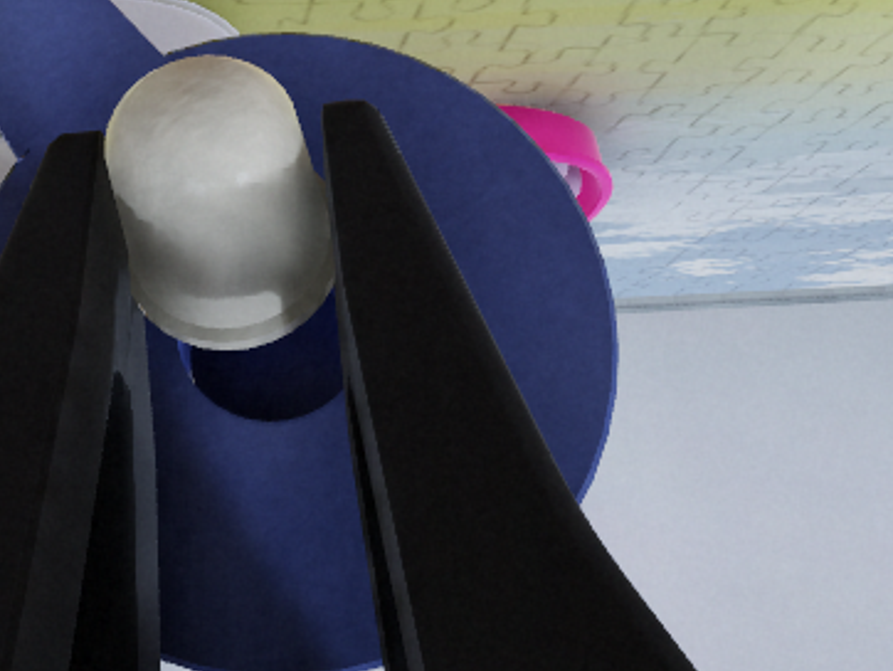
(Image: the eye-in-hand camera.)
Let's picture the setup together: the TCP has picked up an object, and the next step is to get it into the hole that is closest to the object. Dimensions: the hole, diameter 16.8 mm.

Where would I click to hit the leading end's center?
[231, 246]

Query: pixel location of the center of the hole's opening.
[270, 327]

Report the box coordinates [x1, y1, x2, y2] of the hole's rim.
[176, 238, 366, 421]

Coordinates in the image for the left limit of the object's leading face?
[124, 272]

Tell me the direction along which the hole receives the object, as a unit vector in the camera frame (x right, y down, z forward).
[0.13, 0.30, 0.94]

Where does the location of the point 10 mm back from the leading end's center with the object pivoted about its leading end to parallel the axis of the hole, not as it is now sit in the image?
[218, 195]

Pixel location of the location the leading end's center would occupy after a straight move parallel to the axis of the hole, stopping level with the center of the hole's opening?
[252, 331]

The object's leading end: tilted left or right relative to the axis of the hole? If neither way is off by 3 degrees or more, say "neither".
neither

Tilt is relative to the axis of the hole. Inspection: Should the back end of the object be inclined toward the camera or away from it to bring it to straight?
The back end should be inclined 7° toward the camera.

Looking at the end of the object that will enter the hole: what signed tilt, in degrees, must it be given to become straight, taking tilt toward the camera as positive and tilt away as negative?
-7°
